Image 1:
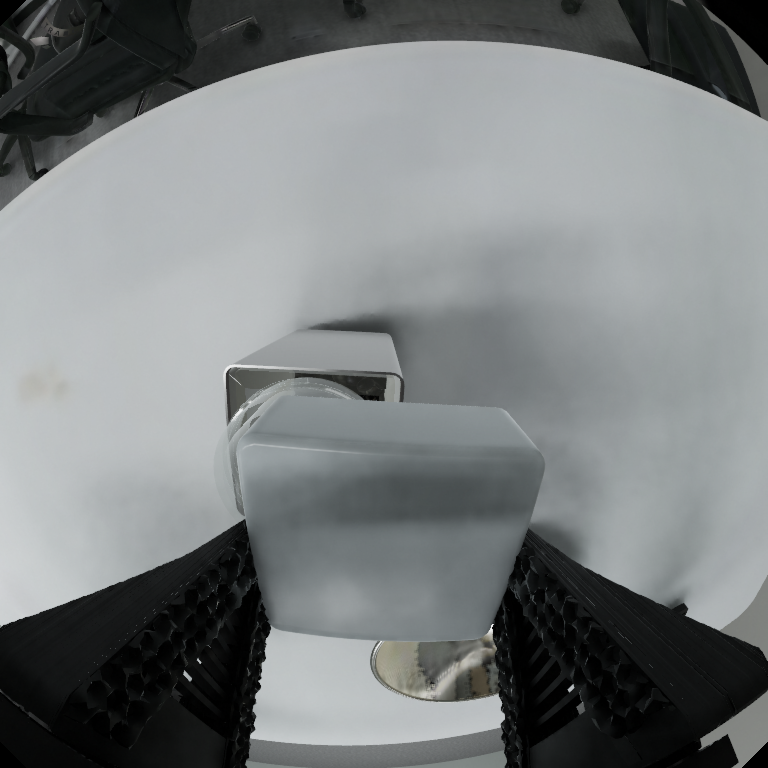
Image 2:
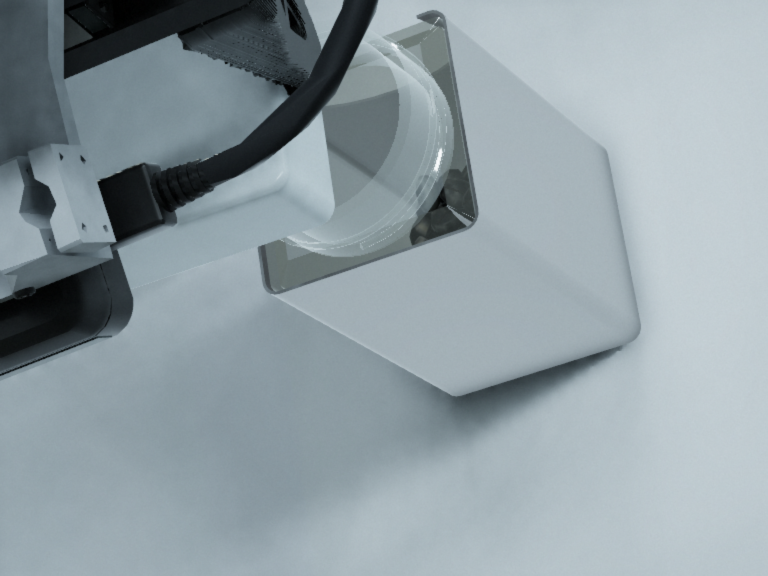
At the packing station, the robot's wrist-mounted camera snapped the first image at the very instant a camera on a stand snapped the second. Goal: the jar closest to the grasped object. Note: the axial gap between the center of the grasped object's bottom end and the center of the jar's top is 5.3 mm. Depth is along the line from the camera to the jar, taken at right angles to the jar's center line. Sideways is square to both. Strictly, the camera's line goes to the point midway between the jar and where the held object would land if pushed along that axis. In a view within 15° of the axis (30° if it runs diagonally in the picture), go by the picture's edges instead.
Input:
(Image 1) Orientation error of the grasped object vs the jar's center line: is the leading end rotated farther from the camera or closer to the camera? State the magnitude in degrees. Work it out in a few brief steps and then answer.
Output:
If it were straight, the grasped object would be seen about 34° from end-on
It's seen about 35° from end-on
Its tail end leans 35 - 34 = 1° farther from the camera, so its leading end points closer to the camera
So: 1° closer
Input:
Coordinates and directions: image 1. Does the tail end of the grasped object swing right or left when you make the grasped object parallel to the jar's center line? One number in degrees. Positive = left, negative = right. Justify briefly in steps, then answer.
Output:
Leading end at (385, 505)
20 mm back along its center line: (384, 556)
If it were straight, that would be at (387, 555)
The difference has a component of 2.2 px left
At about 4.48 px/mm, that's 2.2 / 4.48 = 0.5 mm
Its tail end leans asin(0.5 / 20) = 1° that way, so its leading end points right
So: -1
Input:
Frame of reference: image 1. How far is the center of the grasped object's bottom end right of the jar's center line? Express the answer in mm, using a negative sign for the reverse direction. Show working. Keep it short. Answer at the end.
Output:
Leading end at (385, 505), jar at (298, 486)
Gap along the axis ≈ 5.3 mm
Pushed straight on, it lands at (385, 495)
Its miss has a component of 87.6 px right
Scale that way ≈ 3.57 px/mm
Offset = 87.6 / 3.57 = 24.5 mm
So: 24.5
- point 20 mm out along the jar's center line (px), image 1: (282, 529)
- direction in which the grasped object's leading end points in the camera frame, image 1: [0.01, -0.28, 0.96]
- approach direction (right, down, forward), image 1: [-0.02, -0.26, 0.97]
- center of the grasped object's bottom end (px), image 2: (211, 145)
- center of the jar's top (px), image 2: (312, 123)
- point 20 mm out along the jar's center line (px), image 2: (270, 94)
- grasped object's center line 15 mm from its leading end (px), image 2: (179, 122)
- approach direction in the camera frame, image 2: [0.46, 0.28, 0.84]
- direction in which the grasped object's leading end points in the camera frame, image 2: [0.44, 0.31, 0.85]
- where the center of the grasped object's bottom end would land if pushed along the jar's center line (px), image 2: (222, 152)
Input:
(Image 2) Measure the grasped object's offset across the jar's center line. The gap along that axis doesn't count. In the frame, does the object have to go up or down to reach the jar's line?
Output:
It has to go up in the frame.
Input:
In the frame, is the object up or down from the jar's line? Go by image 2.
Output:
It's down from the line in the frame.
